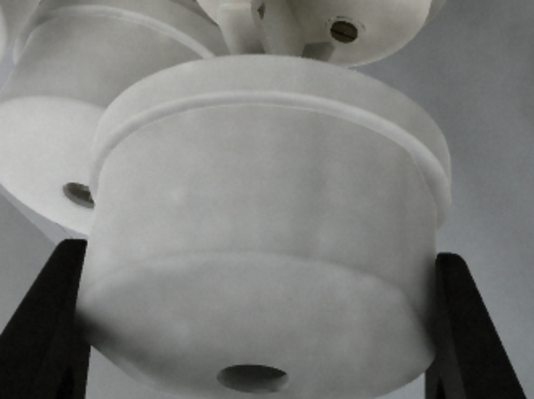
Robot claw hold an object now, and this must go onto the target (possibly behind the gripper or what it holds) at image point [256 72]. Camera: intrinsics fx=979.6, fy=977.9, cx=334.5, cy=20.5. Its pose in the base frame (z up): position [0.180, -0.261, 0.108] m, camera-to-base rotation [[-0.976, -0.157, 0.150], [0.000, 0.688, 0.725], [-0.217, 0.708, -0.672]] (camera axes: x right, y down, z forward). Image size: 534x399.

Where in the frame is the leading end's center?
(273, 164)

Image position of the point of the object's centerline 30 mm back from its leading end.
(255, 369)

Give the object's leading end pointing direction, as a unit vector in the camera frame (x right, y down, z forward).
[0.03, -0.75, 0.66]

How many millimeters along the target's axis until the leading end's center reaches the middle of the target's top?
14.2 mm

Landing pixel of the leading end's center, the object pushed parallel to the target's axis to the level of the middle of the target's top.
(297, 89)

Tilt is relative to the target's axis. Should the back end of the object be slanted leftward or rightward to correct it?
It should be slanted leftward.

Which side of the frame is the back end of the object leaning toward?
Right

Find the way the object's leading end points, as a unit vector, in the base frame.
[0.18, -0.04, -0.98]

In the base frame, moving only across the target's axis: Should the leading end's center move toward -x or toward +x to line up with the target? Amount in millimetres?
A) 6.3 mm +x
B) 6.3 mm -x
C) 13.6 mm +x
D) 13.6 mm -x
A

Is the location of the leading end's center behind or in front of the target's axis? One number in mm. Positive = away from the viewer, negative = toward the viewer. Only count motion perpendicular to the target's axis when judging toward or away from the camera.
0.8

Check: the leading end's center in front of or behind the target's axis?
behind

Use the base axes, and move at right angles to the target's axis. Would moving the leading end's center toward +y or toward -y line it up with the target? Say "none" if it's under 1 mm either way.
-y

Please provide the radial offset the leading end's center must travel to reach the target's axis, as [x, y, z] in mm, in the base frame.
[6.3, -2.5, 0.0]
